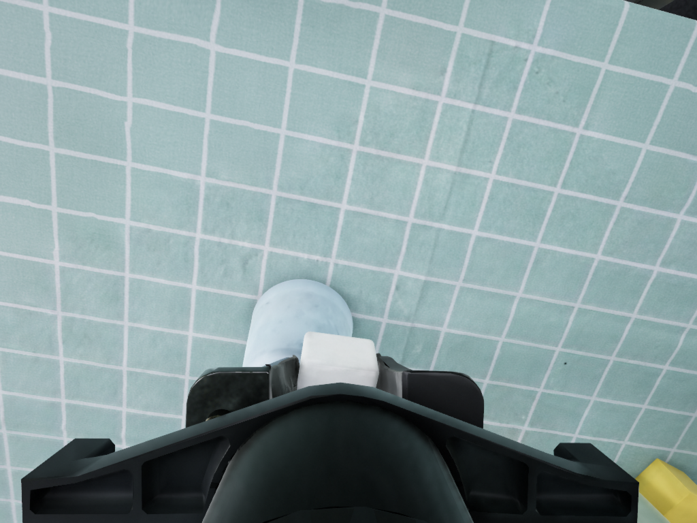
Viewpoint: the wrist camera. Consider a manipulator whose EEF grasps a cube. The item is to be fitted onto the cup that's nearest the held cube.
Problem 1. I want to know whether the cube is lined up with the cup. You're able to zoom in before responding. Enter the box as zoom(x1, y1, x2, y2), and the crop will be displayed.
zoom(190, 173, 540, 523)
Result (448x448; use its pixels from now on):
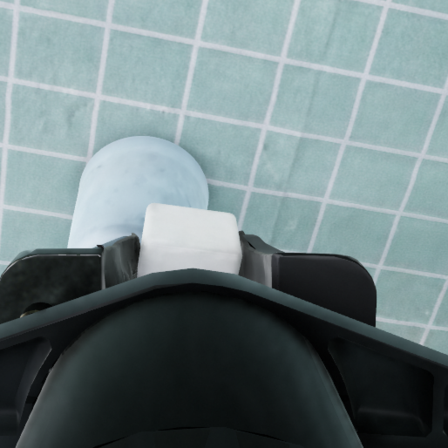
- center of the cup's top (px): (127, 288)
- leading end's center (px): (185, 244)
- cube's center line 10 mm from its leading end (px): (185, 260)
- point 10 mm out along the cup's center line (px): (125, 304)
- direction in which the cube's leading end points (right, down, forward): [-0.03, -0.33, 0.94]
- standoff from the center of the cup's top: 14.8 mm
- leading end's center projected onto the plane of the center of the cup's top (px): (185, 223)
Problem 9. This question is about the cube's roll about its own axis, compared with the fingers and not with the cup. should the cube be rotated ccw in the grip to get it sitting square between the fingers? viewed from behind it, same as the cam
yes
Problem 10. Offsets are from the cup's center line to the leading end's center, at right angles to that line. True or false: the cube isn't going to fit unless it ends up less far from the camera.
False
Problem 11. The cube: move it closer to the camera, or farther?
Farther
